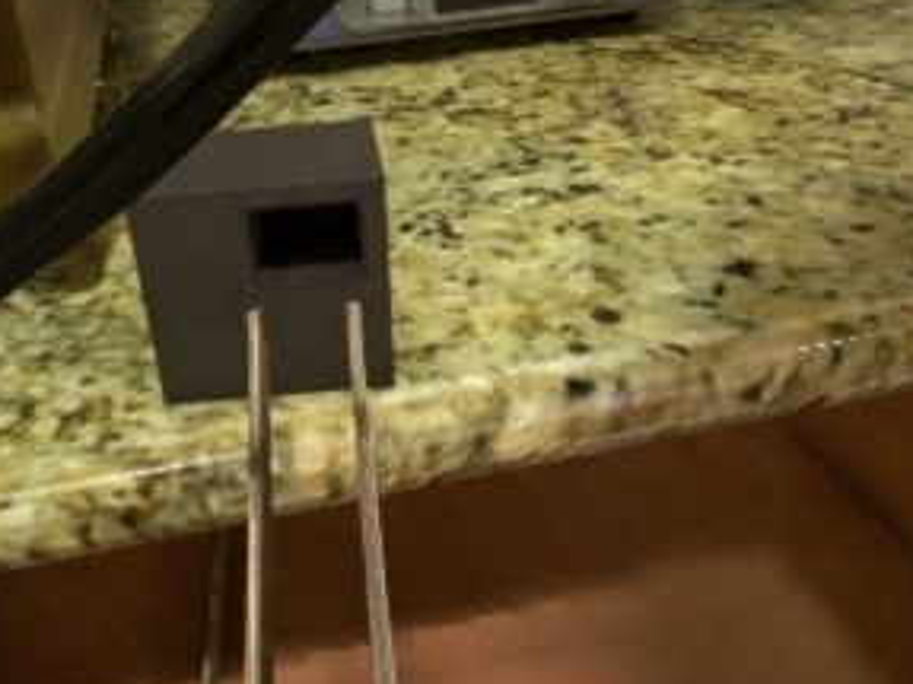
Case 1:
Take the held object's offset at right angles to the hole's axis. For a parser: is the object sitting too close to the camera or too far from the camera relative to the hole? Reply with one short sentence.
It is too far from the camera.
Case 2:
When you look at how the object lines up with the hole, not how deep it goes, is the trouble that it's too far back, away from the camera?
Yes
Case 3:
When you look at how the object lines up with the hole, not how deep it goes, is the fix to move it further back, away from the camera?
No
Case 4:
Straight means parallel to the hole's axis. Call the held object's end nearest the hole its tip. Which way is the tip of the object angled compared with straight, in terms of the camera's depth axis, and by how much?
Toward the camera, 14°
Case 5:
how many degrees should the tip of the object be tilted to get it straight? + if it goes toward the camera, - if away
-14°
